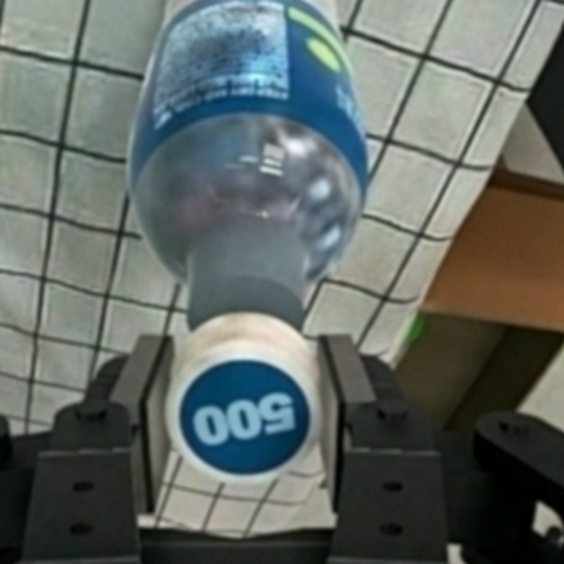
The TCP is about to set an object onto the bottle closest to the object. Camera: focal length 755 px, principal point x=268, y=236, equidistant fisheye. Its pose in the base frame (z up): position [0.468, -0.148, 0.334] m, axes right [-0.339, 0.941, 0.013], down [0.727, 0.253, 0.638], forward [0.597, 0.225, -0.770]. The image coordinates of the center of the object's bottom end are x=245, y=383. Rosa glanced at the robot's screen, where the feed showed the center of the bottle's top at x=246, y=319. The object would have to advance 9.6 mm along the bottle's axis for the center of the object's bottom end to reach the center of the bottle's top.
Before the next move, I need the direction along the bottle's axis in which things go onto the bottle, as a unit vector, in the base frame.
[0.00, 0.00, -1.00]
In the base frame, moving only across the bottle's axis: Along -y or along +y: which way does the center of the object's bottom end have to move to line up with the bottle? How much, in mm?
3 mm -y
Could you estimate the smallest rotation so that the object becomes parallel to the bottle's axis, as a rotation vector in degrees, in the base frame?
[-9, 26, 0]
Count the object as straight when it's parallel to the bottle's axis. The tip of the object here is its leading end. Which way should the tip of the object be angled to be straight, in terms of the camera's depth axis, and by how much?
Toward the camera, 27°
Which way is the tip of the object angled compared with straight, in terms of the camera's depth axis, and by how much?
Away from the camera, 27°
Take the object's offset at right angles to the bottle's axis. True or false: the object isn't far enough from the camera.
False
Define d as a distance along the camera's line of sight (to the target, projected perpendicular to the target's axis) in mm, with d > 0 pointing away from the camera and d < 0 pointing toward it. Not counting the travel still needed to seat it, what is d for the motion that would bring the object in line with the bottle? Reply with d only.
-9
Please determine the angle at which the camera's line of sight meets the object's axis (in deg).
24
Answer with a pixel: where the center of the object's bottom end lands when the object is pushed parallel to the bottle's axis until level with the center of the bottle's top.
x=245, y=348
